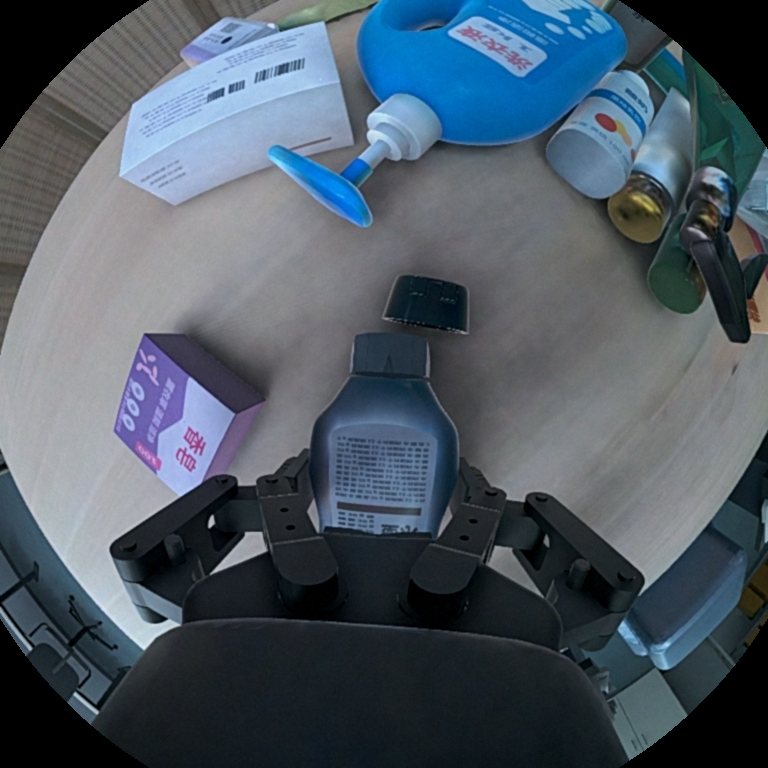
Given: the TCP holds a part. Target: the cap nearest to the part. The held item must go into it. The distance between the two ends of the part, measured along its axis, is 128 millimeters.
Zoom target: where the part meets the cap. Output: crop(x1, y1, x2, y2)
crop(220, 250, 510, 540)
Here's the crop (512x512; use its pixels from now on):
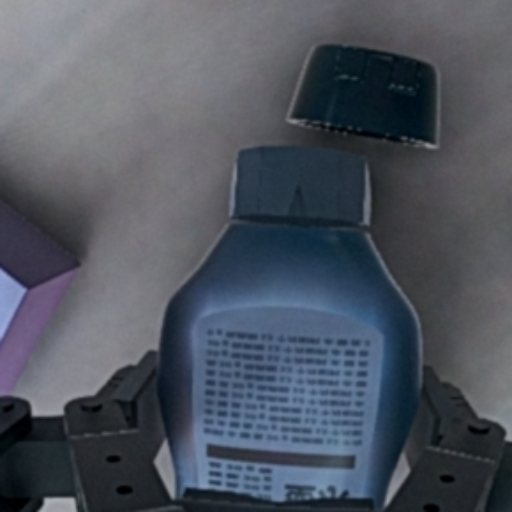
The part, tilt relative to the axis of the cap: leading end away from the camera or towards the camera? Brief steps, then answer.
If it were straight, the part would be seen about 91° from end-on
It's seen about 79° from end-on
Its back end leans 91 - 79 = 12° towards the camera, so its leading end points away from the camera
Final answer: Away
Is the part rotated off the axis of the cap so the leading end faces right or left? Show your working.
Leading end at (302, 159)
50 mm back along its center line: (290, 356)
If it were straight, that would be at (271, 343)
The difference has a component of 22.1 px right
At about 3.82 px/mm, that's 22.1 / 3.82 = 5.8 mm
Its back end leans asin(5.8 / 50) = 7° that way, so its leading end points left
Final answer: Left
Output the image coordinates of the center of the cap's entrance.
(361, 133)
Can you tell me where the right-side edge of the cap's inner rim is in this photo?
(426, 146)
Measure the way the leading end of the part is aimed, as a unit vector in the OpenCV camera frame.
[0.06, -1.00, 0.05]
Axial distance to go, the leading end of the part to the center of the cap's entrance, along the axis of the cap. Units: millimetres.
9.2 mm
